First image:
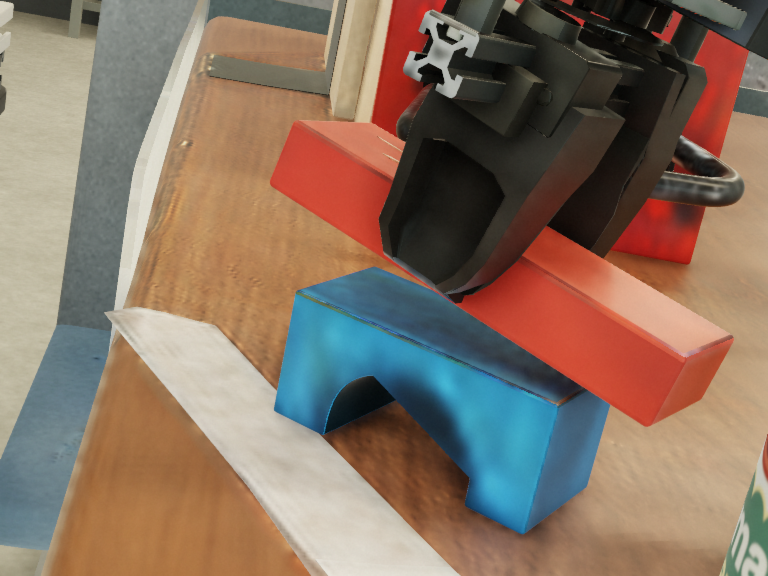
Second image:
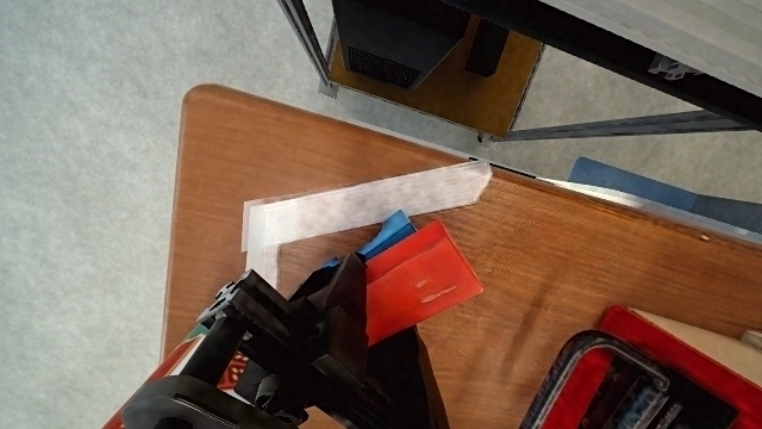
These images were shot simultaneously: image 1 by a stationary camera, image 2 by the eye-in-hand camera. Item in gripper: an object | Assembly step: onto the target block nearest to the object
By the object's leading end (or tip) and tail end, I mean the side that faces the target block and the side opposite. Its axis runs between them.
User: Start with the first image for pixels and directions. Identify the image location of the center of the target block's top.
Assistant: [457, 327]
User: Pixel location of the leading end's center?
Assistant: [477, 290]
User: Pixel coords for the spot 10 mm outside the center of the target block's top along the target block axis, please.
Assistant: [468, 280]
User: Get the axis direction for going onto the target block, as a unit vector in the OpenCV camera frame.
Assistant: [-0.20, 0.92, 0.34]
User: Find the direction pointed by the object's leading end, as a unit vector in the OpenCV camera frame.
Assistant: [-0.39, 0.86, 0.33]
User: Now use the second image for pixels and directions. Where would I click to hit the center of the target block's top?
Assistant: [376, 281]
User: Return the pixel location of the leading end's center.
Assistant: [367, 292]
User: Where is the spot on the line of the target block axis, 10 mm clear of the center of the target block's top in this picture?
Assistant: [378, 292]
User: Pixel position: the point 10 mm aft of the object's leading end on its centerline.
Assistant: [366, 310]
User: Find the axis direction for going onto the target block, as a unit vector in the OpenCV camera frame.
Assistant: [-0.08, -0.25, 0.96]
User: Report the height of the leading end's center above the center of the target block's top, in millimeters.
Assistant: 9.8 mm
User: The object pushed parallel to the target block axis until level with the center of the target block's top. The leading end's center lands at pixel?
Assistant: [367, 281]
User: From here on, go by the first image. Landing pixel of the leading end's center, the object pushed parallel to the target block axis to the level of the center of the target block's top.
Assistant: [466, 337]
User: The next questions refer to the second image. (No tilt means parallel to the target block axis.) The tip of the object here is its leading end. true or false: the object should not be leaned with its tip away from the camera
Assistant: false
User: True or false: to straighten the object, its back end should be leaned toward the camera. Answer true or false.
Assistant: true
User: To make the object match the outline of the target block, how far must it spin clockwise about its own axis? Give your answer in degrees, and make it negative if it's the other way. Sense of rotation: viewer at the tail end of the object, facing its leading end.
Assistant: -1
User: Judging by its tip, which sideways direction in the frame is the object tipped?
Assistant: Right
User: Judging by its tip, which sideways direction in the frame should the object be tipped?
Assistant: Left
